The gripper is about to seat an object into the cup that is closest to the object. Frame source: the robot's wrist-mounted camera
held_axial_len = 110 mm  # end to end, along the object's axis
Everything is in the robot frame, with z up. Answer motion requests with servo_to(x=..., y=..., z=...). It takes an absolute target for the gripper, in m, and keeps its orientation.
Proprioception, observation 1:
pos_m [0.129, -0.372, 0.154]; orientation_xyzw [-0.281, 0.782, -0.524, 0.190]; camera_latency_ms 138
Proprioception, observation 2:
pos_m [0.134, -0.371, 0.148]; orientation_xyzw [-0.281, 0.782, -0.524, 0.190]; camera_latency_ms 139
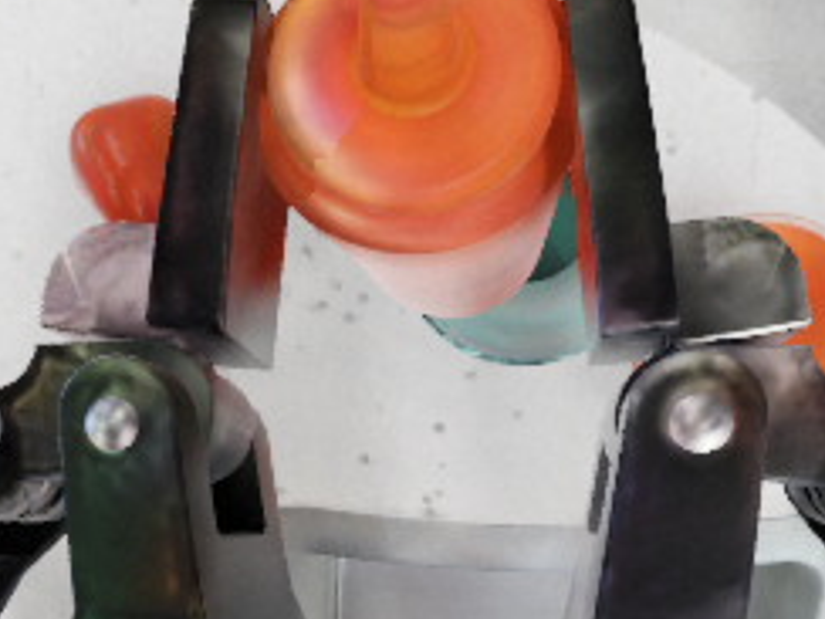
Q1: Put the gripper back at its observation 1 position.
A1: servo_to(x=0.129, y=-0.372, z=0.154)

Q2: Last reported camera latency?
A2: 139 ms
